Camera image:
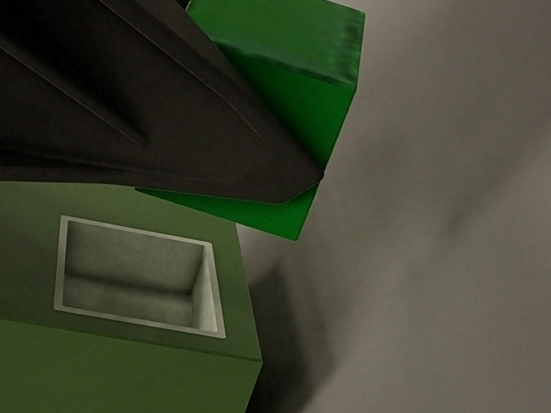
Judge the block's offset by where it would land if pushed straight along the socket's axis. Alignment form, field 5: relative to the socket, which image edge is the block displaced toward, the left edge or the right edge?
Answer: Right edge
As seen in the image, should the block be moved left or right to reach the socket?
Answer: Left
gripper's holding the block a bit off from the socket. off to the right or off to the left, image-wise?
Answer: to the right
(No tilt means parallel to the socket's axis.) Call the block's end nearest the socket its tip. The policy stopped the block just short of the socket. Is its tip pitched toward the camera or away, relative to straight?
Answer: Its tip is pitched away from the camera.
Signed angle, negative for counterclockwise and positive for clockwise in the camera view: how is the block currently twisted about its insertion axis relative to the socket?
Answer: 13°
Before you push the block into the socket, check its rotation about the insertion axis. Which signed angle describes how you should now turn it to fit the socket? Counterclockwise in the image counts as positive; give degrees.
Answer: +13°
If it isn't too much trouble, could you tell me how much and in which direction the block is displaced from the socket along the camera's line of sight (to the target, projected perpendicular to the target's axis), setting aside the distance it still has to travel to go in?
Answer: 6 mm toward the camera
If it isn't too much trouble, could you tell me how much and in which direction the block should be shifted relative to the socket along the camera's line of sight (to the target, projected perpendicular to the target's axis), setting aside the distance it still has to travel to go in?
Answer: 6 mm away from the camera
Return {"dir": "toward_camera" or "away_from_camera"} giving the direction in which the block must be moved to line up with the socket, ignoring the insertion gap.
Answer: {"dir": "away_from_camera"}
